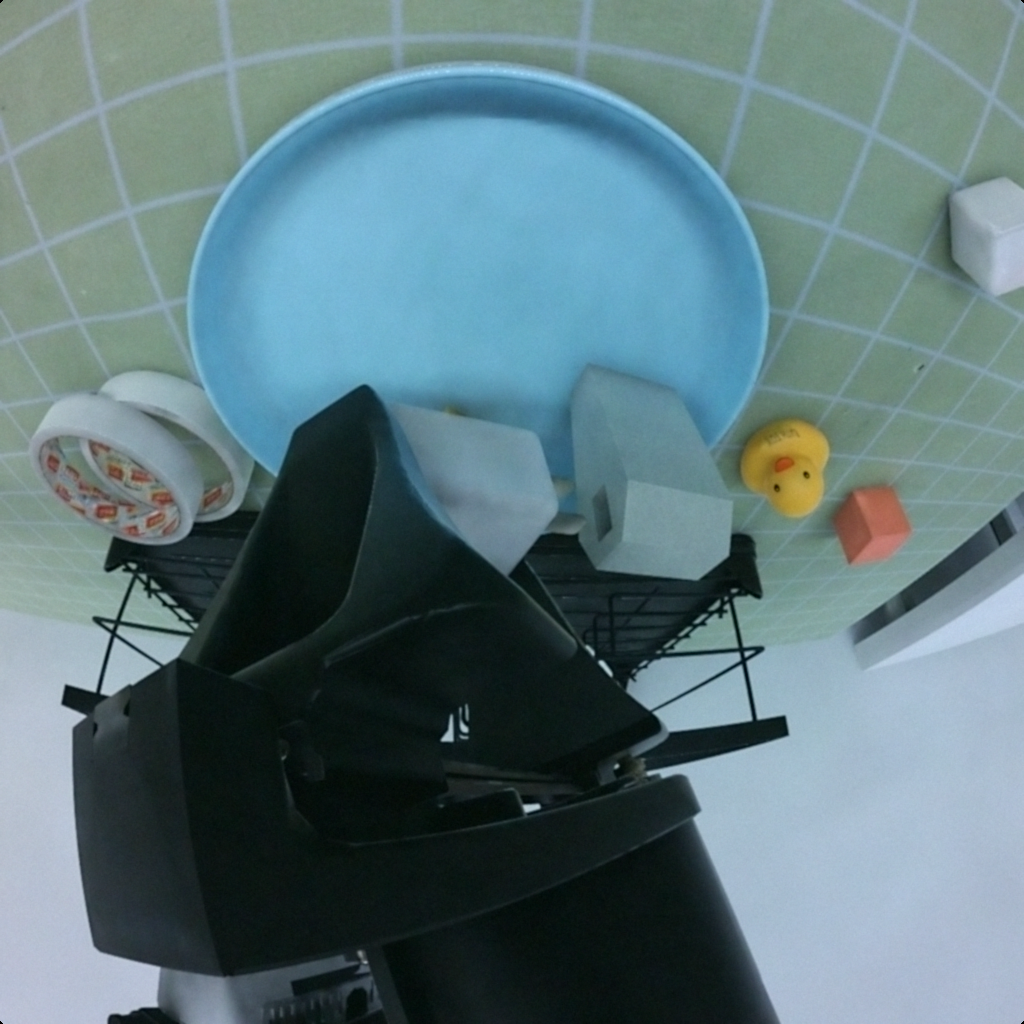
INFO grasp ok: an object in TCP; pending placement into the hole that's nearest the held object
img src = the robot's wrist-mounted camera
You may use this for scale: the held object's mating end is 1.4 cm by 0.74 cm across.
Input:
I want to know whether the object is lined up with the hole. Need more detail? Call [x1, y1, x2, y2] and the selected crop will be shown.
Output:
[400, 310, 690, 600]
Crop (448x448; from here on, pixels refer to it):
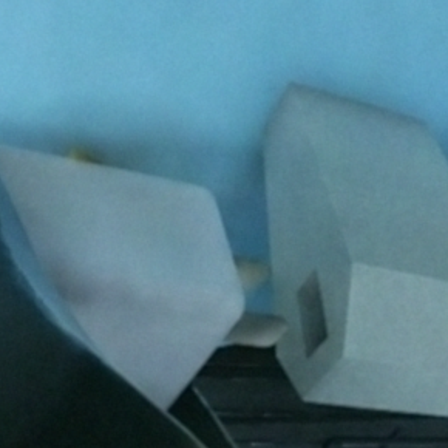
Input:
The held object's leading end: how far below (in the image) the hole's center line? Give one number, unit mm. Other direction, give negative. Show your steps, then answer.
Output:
Leading end at (272, 304), hole at (311, 313)
Gap along the axis ≈ 7.8 mm
Pushed straight in, it lands at (310, 310)
Its miss has a component of 2.8 px up in the image
Scale that way ≈ 5.48 px/mm
Offset = 2.8 / 5.48 = 0.5 mm
So: -0.5
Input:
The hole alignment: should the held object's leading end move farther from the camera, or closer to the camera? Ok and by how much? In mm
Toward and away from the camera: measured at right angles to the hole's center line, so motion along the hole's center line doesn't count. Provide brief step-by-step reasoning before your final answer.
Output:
Leading end at (272, 304), hole at (311, 313)
Gap along the axis ≈ 7.8 mm
Pushed straight in, it lands at (310, 310)
Its miss has a component of 1.4 px farther from the camera
Scale that way ≈ 2.4 px/mm
Offset = 1.4 / 2.4 = 0.6 mm
So: 0.6 mm closer
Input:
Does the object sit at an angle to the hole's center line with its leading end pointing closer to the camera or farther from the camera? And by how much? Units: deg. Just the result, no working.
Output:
9° farther
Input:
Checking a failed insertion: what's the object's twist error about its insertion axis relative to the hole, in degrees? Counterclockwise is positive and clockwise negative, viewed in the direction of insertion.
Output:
6°
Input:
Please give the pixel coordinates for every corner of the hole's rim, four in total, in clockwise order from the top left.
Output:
(316, 266), (328, 336), (306, 361), (296, 292)
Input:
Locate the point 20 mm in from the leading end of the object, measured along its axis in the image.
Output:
(172, 288)
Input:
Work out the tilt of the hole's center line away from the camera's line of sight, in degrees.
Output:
64
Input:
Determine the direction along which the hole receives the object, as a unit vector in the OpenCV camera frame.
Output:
[0.95, 0.14, 0.27]
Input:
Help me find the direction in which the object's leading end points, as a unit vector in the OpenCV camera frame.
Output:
[0.89, 0.13, 0.43]
